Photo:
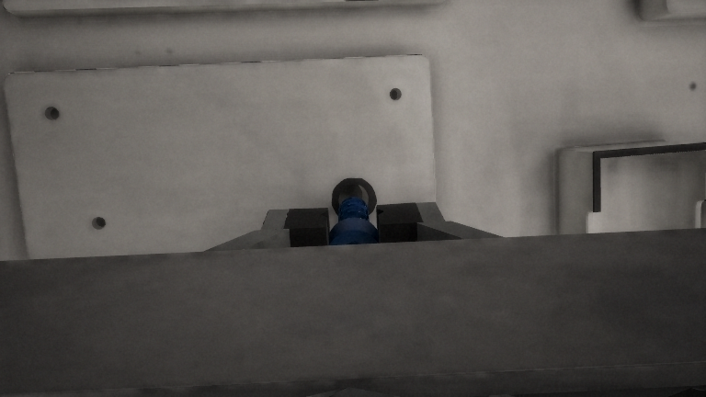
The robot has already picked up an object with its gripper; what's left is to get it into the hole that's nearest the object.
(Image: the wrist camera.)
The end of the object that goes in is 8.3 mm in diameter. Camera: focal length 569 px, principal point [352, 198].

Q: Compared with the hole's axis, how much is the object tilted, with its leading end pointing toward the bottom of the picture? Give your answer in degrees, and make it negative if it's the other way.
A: -13
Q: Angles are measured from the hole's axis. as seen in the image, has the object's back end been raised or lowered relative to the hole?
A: it's been lowered.
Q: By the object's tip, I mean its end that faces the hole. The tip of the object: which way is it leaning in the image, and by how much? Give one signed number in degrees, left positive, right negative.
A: -10°
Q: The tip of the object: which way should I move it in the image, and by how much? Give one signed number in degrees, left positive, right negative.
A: 10°
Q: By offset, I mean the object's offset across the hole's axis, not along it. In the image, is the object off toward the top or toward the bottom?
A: Bottom
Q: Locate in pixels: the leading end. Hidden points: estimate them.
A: [353, 210]
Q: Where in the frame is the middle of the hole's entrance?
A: [354, 199]
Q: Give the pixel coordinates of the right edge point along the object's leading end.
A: [368, 210]
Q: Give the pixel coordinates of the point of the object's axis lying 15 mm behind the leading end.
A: [353, 231]
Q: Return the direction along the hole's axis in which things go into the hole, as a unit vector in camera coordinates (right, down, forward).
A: [-0.17, -0.12, 0.98]
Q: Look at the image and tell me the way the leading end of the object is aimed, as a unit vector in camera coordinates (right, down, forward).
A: [0.00, -0.34, 0.94]
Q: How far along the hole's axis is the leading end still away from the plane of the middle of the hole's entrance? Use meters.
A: Unclear from nearly end-on: roughly 0.0000 to 0.0080 m. A look from the side would help.
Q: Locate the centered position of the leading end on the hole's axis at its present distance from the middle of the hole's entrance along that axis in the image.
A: [356, 201]
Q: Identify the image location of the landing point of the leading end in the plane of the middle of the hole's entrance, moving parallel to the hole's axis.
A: [351, 208]
